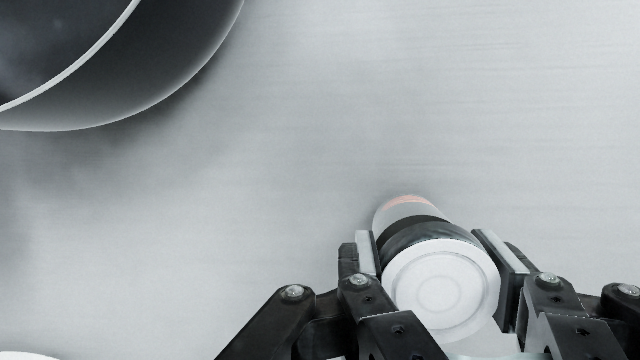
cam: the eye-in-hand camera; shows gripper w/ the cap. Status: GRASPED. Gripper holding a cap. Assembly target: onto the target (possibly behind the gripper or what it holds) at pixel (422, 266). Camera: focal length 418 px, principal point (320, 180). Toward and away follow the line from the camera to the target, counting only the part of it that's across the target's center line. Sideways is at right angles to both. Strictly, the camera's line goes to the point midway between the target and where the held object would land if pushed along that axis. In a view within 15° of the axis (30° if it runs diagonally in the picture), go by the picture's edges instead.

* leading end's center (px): (430, 272)
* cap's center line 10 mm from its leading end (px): (436, 289)
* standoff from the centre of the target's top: 0.0121 m
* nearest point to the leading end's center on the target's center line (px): (425, 276)
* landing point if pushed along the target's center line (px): (426, 263)
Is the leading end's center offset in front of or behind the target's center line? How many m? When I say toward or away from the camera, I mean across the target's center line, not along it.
in front, 0.0006 m
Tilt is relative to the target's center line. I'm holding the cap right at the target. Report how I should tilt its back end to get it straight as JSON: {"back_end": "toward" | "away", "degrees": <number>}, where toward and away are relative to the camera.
{"back_end": "toward", "degrees": 17.6}
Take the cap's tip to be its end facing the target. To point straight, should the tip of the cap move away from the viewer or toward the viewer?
away
